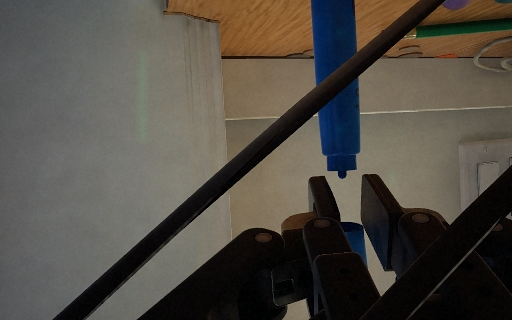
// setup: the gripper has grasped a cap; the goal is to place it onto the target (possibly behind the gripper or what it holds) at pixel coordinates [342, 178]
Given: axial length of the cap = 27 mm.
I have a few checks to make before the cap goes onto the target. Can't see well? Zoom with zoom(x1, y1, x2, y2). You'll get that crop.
zoom(290, 150, 390, 250)
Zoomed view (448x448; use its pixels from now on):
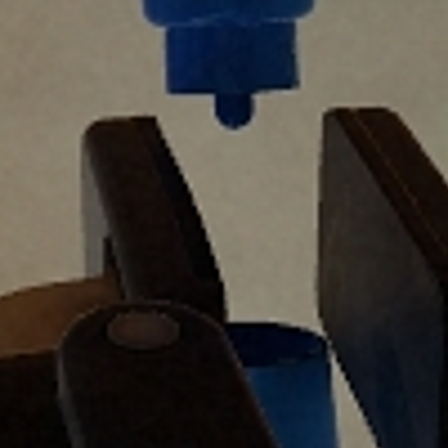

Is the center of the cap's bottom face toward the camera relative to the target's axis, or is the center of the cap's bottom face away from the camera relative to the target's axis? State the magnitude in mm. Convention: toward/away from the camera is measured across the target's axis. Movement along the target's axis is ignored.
Can't tell exactly from this view: somewhere between 12.0 mm toward and 11.0 mm away. I'd look again from closer, or from another side.

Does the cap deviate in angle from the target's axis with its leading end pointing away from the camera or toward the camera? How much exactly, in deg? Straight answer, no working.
toward, 5°

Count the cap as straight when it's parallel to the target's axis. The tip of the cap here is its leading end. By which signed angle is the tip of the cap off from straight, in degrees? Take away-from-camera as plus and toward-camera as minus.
-5°

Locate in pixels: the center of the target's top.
(235, 126)

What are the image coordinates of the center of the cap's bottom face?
(246, 341)

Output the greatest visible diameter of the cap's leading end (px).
165 px

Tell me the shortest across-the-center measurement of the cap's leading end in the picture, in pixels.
46 px

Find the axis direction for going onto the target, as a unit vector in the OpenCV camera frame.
[-0.06, -1.00, -0.02]

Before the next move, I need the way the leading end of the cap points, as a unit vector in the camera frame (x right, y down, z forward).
[-0.05, -0.99, -0.12]

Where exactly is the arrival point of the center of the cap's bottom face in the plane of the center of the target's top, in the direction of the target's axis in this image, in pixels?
(234, 133)

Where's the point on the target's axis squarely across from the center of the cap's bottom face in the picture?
(246, 324)

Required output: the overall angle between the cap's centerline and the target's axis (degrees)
5°
